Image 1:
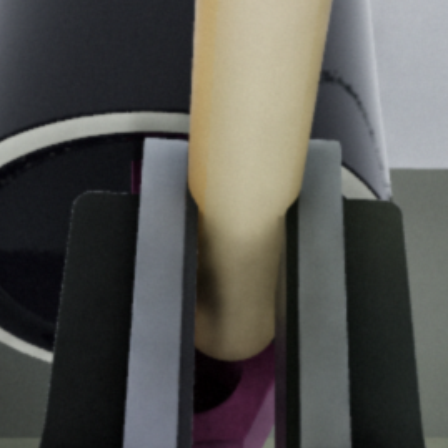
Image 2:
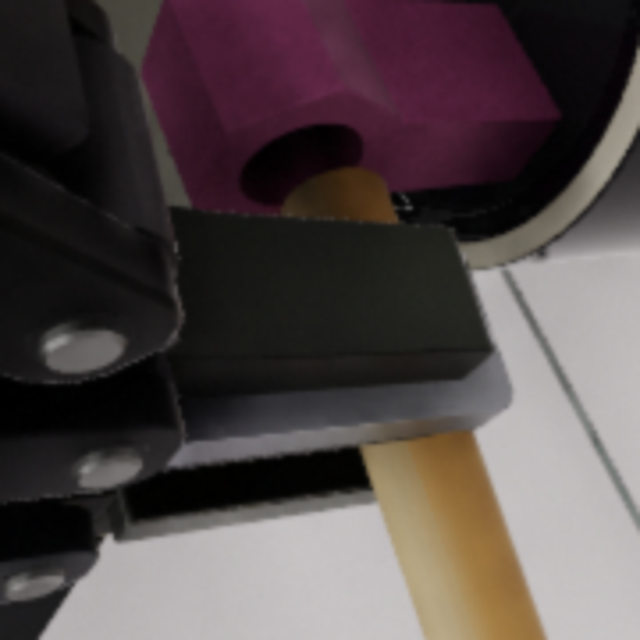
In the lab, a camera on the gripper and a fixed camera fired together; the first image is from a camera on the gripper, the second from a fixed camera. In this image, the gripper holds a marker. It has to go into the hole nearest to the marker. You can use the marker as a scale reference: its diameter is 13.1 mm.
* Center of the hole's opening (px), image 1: (187, 362)
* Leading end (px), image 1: (230, 316)
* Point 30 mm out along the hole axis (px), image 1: (187, 228)
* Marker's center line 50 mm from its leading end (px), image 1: (255, 80)
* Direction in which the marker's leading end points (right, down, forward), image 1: [-0.06, 0.52, 0.86]
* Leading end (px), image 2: (334, 201)
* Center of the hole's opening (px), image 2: (302, 166)
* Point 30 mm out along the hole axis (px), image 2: (406, 396)
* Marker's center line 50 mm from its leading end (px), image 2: (474, 603)
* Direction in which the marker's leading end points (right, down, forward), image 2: [-0.33, -0.84, 0.42]
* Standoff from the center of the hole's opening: 1.0 mm
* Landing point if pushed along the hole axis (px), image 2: (331, 194)
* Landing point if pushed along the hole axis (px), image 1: (230, 320)

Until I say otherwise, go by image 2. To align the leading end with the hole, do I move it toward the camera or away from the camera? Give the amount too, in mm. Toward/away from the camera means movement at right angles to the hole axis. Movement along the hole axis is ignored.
Toward, 8.6 mm

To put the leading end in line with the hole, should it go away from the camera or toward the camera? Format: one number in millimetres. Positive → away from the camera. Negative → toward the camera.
-8.6

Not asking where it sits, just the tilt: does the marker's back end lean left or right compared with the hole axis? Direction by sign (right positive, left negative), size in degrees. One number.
-5

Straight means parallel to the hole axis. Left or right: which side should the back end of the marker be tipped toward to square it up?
Right

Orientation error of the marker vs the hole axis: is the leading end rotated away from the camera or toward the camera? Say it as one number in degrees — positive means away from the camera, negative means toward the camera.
3

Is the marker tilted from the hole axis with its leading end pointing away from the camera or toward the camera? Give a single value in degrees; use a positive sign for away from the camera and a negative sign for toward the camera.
3

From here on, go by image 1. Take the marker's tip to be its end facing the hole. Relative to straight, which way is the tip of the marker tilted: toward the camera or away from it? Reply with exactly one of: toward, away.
away

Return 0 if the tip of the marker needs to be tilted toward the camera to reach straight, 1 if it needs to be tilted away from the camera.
0
